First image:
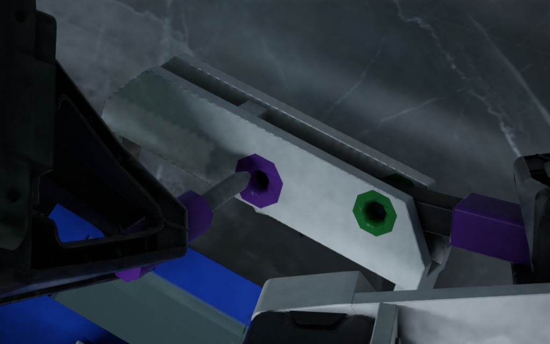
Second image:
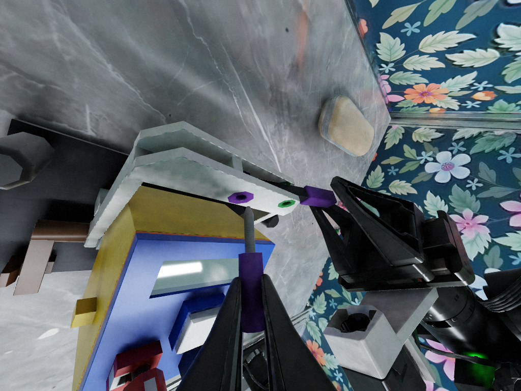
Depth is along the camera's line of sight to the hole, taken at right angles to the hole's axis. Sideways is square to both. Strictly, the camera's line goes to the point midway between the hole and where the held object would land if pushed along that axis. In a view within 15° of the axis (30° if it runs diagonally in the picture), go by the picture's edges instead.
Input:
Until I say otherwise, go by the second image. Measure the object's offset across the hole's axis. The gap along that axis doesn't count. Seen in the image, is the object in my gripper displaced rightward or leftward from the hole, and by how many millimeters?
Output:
Rightward, 3.8 mm
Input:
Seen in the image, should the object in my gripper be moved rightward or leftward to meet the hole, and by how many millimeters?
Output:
Leftward, 3.8 mm
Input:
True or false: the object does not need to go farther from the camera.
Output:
False
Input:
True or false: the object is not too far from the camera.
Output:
True
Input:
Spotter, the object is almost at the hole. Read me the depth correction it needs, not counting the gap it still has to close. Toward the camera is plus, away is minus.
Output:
-3.9 mm
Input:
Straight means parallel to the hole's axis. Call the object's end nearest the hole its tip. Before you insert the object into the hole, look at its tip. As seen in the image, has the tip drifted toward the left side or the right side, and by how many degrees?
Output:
The right side, 6 degrees
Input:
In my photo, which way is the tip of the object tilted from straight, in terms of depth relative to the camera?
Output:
Toward the camera
